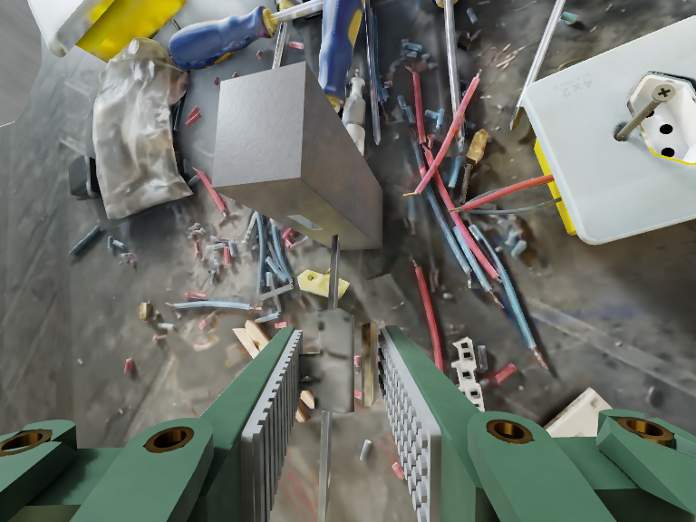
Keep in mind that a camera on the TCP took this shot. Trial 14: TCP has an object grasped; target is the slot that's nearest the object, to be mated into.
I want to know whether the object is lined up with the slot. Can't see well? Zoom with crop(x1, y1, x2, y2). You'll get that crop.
crop(210, 170, 450, 410)
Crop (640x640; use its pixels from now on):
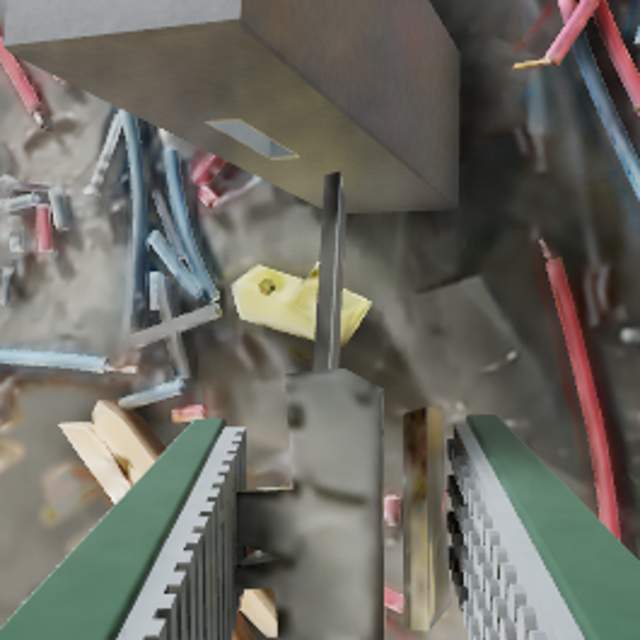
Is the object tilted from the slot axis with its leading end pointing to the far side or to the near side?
far side
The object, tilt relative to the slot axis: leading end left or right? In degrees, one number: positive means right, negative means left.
0
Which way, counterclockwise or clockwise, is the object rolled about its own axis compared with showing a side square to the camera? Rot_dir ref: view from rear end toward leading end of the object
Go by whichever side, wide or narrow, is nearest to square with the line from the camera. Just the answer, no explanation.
counterclockwise
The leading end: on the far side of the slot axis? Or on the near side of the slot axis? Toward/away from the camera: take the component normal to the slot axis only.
near side
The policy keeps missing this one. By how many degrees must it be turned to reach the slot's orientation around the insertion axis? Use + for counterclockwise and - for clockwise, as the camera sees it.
16°
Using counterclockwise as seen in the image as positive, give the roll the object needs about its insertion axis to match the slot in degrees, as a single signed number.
16
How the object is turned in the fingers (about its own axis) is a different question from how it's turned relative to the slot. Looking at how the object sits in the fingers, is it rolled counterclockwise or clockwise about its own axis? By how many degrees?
counterclockwise, 3 degrees
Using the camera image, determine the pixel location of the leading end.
[336, 191]
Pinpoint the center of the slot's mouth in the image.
[256, 141]
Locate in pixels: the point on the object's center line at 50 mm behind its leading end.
[327, 516]
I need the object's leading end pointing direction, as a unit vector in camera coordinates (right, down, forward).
[0.02, -0.97, 0.26]
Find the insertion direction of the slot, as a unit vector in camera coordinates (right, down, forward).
[0.02, -0.99, 0.14]
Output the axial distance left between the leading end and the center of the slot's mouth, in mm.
8.8 mm
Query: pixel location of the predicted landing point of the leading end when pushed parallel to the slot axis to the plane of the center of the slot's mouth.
[338, 137]
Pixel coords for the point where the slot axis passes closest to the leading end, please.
[254, 192]
